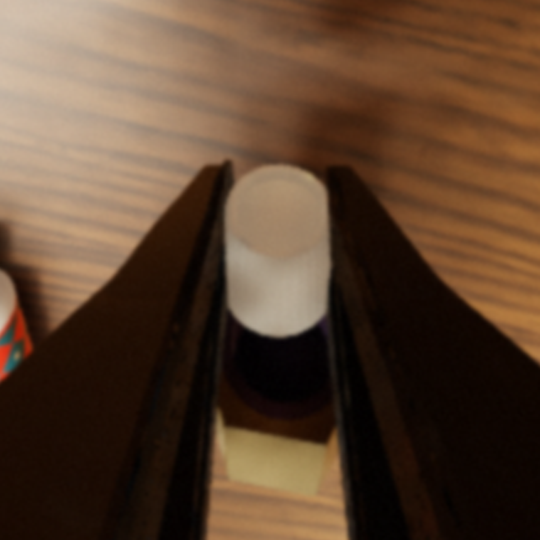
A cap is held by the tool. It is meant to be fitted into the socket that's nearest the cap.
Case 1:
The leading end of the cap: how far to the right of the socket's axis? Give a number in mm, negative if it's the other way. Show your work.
Leading end at (278, 278), socket at (284, 337)
Gap along the axis ≈ 16.3 mm
Pushed straight in, it lands at (276, 324)
Its miss has a component of 9.5 px to the left
Scale that way ≈ 5.74 px/mm
Offset = 9.5 / 5.74 = 1.7 mm
So: -1.7
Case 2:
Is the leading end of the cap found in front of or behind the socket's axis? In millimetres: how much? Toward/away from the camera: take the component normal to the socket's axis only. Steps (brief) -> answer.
Leading end at (278, 278), socket at (284, 337)
Gap along the axis ≈ 16.3 mm
Pushed straight in, it lands at (276, 324)
Its miss has a component of 12.3 px away from the viewer
Scale that way ≈ 6.34 px/mm
Offset = 12.3 / 6.34 = 1.9 mm
So: behind, 1.9 mm
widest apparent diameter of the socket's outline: 121 px
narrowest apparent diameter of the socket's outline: 107 px
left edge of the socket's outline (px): (231, 332)
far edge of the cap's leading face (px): (281, 227)
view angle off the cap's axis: 31 deg
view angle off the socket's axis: 21 deg
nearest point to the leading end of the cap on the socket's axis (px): (287, 291)
